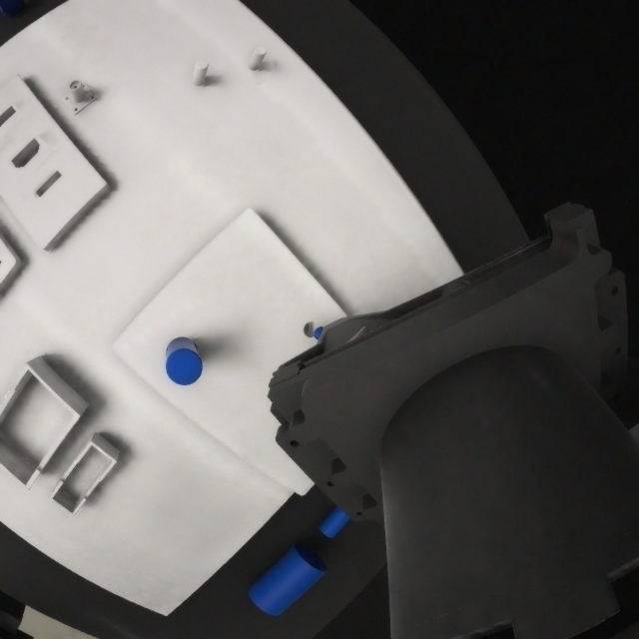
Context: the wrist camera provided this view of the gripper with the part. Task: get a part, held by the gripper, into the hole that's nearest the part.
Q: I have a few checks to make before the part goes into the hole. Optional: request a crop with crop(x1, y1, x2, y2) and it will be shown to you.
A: crop(250, 280, 350, 380)
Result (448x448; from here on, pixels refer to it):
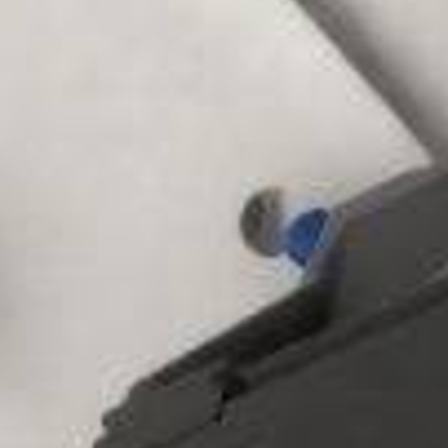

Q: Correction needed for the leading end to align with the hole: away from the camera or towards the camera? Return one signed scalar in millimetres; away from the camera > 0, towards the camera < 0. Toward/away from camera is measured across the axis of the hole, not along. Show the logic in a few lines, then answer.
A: Leading end at [312, 238], hole at [273, 222]
Gap along the axis ≈ 4.4 mm
Pushed straight in, it lands at [298, 235]
Its miss has a component of 27.3 px away from the camera
Scale that way ≈ 6.93 px/mm
Offset = 27.3 / 6.93 = 3.9 mm
Answer: -3.9

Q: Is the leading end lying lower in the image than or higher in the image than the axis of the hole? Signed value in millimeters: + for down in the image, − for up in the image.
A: 0.8
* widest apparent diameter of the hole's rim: 69 px
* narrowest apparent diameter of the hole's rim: 63 px
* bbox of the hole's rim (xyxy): [241, 188, 304, 256]
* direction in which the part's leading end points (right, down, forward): [-0.44, -0.16, 0.88]
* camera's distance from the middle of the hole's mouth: 19.1 cm
